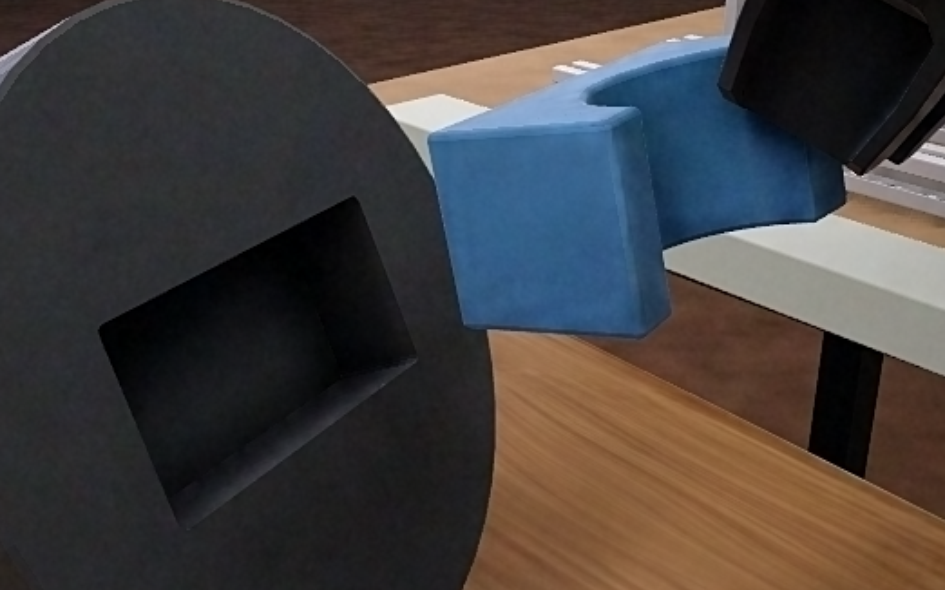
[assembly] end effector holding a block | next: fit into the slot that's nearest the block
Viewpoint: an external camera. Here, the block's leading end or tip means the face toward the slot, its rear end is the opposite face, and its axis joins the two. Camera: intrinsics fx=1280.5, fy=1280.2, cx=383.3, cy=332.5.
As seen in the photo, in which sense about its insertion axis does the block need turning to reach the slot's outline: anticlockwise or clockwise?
anticlockwise
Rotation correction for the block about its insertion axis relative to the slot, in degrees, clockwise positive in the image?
-2
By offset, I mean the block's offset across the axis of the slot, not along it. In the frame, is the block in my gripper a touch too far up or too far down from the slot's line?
up
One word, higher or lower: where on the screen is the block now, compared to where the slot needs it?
higher
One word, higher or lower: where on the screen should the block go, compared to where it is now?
lower
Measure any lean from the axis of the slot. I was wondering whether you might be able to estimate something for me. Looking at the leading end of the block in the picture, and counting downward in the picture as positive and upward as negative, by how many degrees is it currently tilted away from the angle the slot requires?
-11°
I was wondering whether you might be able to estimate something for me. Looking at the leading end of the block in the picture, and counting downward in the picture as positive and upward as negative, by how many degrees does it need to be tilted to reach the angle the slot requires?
+11°
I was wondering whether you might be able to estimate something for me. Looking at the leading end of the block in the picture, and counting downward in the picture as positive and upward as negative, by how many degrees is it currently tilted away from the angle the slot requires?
-11°
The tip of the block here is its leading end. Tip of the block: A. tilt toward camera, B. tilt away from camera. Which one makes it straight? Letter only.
A
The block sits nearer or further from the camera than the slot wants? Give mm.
Further, 35.5 mm.
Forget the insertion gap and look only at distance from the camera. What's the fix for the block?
Move it toward the camera.
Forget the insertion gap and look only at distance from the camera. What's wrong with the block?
Too far from the camera.
